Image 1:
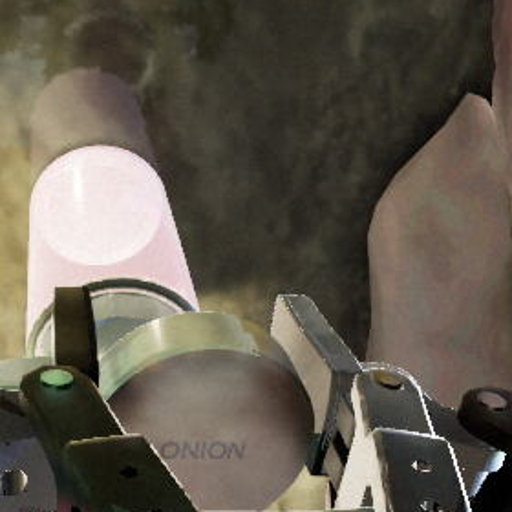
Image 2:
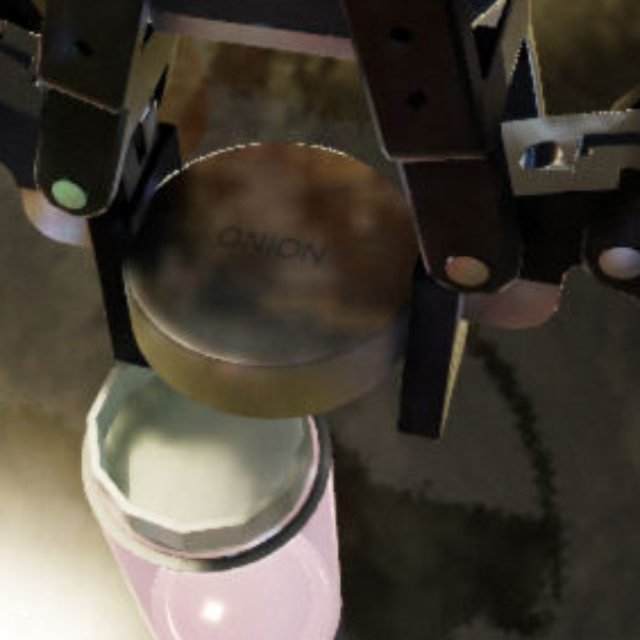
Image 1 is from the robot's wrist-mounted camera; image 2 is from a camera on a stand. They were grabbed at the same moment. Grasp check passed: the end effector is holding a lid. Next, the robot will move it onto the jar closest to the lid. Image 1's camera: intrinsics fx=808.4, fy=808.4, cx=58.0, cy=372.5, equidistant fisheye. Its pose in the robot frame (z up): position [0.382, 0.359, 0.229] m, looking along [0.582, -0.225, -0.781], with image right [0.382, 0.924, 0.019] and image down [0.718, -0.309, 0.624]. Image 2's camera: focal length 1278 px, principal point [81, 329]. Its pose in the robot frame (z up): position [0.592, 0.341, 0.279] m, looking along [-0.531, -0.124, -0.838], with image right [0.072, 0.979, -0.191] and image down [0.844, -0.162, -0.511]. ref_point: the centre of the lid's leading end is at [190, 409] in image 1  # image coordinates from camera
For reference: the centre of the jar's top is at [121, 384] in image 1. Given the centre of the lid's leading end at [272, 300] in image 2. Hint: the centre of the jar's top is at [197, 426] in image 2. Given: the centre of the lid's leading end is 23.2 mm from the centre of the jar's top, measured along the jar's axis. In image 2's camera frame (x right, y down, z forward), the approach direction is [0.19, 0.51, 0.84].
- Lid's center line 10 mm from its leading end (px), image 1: [199, 440]
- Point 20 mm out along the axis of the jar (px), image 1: [128, 445]
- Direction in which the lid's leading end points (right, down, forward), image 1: [-0.03, -0.53, 0.85]
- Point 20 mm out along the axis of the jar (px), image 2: [182, 367]
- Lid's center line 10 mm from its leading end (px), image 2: [270, 258]
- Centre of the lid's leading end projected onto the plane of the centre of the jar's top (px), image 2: [281, 373]
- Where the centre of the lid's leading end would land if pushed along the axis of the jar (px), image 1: [175, 339]
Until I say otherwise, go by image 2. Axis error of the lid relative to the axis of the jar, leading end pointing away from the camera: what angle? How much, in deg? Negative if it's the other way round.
-6
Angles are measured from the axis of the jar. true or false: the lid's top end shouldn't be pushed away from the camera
true
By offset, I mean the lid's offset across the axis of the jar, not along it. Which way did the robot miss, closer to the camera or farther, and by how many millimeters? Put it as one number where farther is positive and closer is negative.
+7 mm
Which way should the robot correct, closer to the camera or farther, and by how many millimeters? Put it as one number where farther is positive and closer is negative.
-7 mm
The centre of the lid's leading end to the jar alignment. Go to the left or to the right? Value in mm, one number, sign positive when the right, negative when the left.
-15
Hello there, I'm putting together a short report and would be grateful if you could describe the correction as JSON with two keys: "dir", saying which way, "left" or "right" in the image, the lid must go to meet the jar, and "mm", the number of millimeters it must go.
{"dir": "left", "mm": 15}
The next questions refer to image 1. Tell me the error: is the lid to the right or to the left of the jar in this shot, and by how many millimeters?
To the right, 13 millimeters
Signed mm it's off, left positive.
-13 mm
